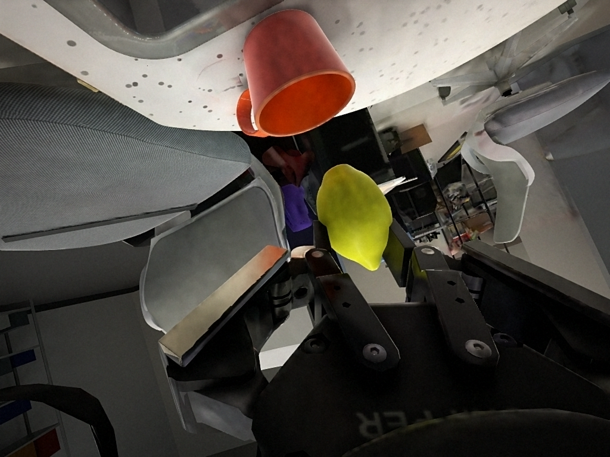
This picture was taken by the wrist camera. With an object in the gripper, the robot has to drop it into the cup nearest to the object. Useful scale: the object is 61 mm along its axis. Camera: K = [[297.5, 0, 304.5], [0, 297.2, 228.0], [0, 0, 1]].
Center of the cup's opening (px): (306, 108)
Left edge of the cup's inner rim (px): (262, 129)
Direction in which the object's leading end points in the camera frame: [-0.34, -0.94, 0.04]
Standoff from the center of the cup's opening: 34 mm
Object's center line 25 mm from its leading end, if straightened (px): (351, 208)
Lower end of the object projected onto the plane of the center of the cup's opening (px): (313, 111)
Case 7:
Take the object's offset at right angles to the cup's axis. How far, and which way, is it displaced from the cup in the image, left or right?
3 mm right
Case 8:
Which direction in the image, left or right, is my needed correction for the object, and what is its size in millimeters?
Left, 3 mm
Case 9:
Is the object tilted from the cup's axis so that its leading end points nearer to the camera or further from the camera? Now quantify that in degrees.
4° nearer
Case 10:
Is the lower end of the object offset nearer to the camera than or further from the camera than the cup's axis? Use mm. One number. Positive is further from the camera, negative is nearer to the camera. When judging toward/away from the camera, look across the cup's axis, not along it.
7
